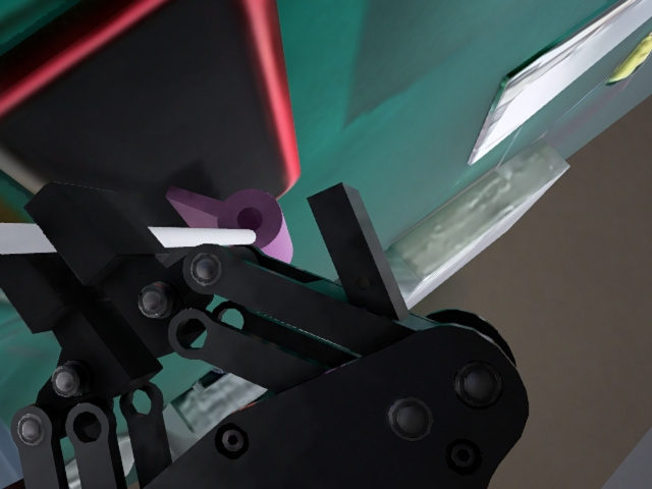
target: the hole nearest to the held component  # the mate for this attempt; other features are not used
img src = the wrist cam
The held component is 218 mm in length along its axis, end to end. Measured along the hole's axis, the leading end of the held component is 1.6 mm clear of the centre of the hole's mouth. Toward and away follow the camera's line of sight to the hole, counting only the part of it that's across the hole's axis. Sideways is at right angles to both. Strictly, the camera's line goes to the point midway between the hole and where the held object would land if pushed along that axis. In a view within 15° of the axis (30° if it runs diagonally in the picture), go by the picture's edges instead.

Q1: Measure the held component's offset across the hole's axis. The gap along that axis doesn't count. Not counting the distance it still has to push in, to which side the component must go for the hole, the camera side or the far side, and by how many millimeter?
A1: To the far side, 6.0 mm.

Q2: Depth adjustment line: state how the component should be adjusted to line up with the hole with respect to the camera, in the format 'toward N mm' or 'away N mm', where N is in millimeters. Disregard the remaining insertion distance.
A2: away 6.0 mm

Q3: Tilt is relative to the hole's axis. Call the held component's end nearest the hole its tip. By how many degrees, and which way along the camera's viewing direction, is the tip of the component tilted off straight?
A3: 10° away from the camera

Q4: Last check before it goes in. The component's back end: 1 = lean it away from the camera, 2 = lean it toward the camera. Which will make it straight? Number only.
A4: 1

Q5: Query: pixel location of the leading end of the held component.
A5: (249, 236)

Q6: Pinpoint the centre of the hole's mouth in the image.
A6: (249, 219)

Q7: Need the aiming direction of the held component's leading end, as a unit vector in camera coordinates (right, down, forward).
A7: [0.20, -0.01, 0.98]

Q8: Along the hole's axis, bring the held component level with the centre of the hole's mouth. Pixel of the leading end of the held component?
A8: (250, 238)

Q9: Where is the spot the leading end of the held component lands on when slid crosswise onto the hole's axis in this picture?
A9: (249, 217)

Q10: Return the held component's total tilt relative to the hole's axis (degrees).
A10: 19
